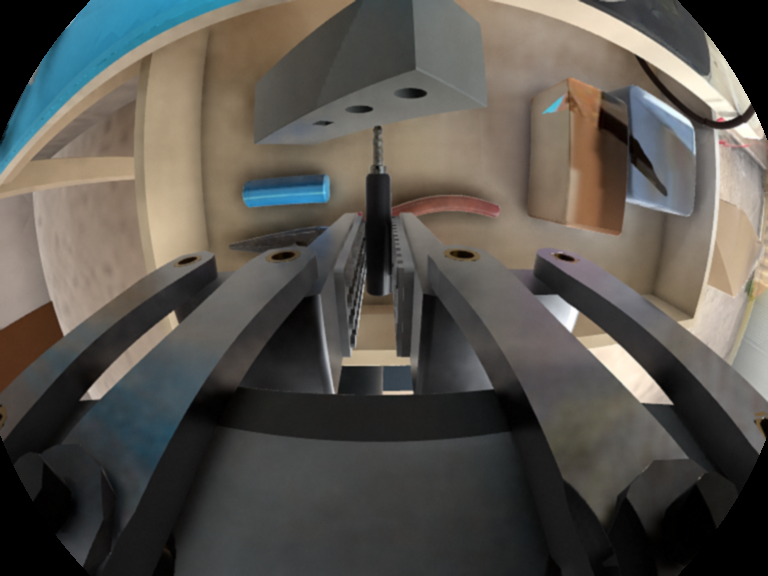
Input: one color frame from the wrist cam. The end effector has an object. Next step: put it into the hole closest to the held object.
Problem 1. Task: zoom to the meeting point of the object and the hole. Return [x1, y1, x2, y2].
[330, 80, 470, 220]
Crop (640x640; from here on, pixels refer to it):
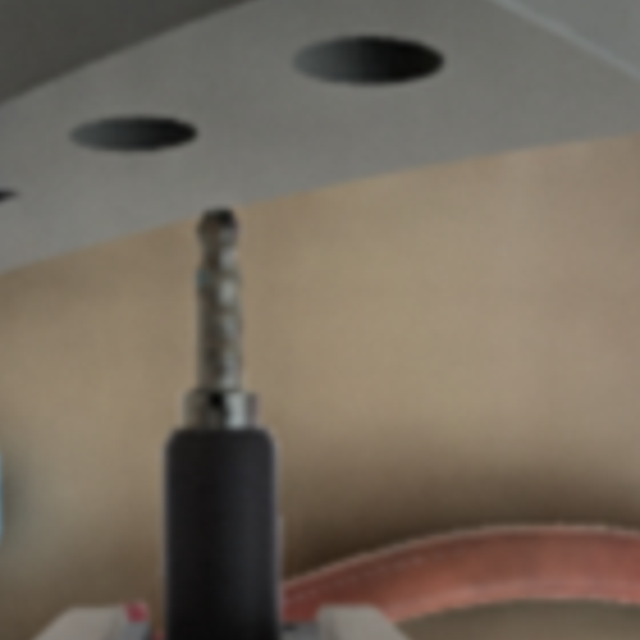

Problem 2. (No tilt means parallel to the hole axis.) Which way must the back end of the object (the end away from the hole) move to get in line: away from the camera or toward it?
Toward it

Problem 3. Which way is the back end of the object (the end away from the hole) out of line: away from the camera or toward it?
Away from the camera

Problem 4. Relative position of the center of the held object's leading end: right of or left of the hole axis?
Right

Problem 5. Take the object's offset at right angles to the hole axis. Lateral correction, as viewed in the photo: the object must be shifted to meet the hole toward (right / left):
Left

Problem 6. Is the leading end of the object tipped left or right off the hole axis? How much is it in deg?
0 degrees

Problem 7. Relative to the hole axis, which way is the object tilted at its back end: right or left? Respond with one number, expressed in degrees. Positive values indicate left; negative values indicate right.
0

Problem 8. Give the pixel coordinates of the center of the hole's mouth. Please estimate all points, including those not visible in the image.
(133, 134)

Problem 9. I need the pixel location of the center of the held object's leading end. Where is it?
(218, 208)

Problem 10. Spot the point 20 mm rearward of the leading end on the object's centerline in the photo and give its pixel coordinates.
(220, 464)

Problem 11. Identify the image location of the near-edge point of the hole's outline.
(131, 116)

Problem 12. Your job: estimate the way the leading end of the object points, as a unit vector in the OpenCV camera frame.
[-0.01, -0.92, -0.40]

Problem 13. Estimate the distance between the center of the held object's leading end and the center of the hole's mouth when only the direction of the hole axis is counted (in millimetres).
5.8

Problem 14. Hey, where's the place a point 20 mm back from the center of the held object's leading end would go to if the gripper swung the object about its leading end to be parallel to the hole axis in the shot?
(222, 464)

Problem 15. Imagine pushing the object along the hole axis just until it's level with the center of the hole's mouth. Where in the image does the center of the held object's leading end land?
(217, 138)
